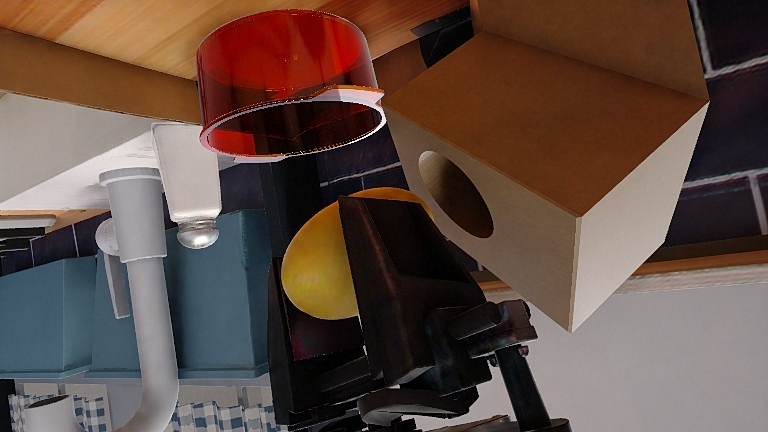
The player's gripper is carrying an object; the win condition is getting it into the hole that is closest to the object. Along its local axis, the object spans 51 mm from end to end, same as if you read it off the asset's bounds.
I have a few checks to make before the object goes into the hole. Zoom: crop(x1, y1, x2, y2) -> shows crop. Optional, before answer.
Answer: crop(220, 80, 530, 390)
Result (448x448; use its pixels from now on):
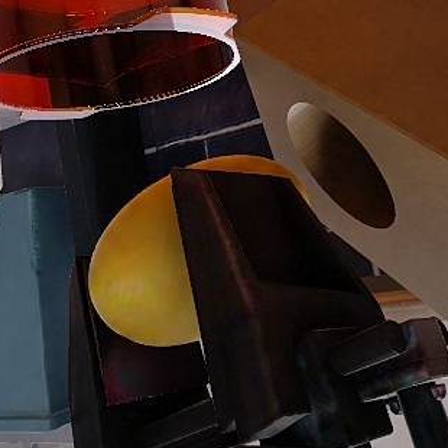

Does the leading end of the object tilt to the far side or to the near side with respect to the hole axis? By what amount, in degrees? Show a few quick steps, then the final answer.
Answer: If it were straight, the object would be seen about 72° from end-on
It's seen about 68° from end-on
Its tail end leans 72 - 68 = 4° to the near side, so its leading end points to the far side
=> far side, 4 degrees

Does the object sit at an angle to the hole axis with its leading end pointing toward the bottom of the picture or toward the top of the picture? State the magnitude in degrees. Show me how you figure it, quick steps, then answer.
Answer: Leading end at (297, 185)
50 mm back along its center line: (103, 311)
If it were straight, that would be at (116, 330)
The difference has a component of 22.4 px toward the top of the picture
At about 4.92 px/mm, that's 22.4 / 4.92 = 4.6 mm
Its tail end leans asin(4.6 / 50) = 5° that way, so its leading end points toward the bottom of the picture
=> down, 5 degrees

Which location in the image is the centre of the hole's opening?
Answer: (338, 167)

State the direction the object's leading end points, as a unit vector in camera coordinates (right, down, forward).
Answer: [0.81, -0.51, 0.29]

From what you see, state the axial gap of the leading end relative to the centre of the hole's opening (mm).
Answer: 10.1 mm

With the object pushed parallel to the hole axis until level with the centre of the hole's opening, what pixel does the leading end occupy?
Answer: (330, 158)

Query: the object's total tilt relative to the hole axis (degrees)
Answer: 6 degrees
